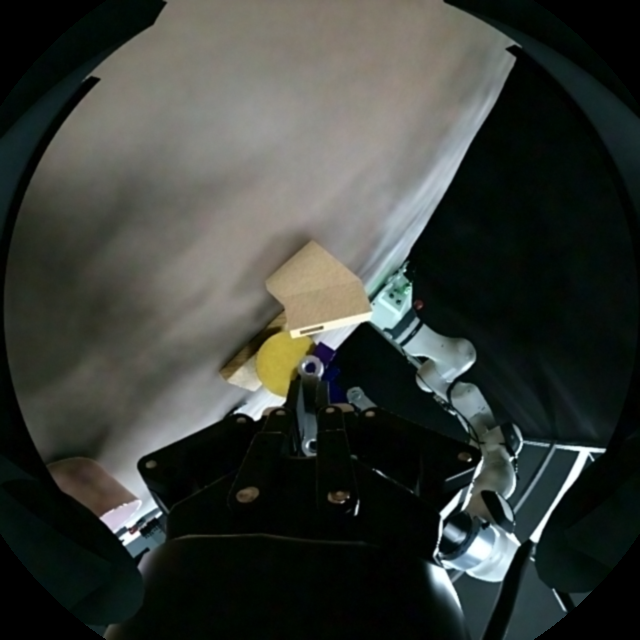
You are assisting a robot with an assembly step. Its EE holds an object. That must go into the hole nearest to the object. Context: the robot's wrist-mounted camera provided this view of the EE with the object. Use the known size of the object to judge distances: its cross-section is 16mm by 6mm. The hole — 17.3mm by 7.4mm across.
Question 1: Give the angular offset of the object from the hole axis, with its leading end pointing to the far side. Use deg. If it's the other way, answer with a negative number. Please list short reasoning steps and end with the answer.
If it were straight, the object would be seen about 73° from end-on
It's seen about 82° from end-on
Its tail end leans 82 - 73 = 9° to the far side, so its leading end points to the near side
=> -9
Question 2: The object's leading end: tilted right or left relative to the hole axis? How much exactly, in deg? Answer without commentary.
11° right
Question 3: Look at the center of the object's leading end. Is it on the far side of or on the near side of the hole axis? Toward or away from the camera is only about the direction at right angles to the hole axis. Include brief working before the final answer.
Leading end at [310, 355], hole at [311, 330]
Gap along the axis ≈ 20.3 mm
Pushed straight in, it lands at [303, 328]
Its miss has a component of 3.9 px to the near side
Scale that way ≈ 0.56 px/mm
Offset = 3.9 / 0.56 = 7.0 mm
=> near side
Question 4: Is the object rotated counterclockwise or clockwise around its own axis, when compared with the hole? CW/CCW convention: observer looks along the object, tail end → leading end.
counterclockwise
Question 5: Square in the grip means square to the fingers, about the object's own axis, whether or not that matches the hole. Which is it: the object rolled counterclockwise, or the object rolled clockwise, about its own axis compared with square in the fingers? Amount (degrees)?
10° counterclockwise
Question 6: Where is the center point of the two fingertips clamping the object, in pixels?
[311, 396]
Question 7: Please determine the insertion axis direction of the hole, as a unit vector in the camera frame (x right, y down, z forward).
[-0.24, -0.88, 0.41]
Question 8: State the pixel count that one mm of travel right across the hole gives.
1.4
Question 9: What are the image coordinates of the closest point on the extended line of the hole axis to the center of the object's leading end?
[318, 356]
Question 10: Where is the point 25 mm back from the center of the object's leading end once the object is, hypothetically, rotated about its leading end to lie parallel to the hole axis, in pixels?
[319, 392]
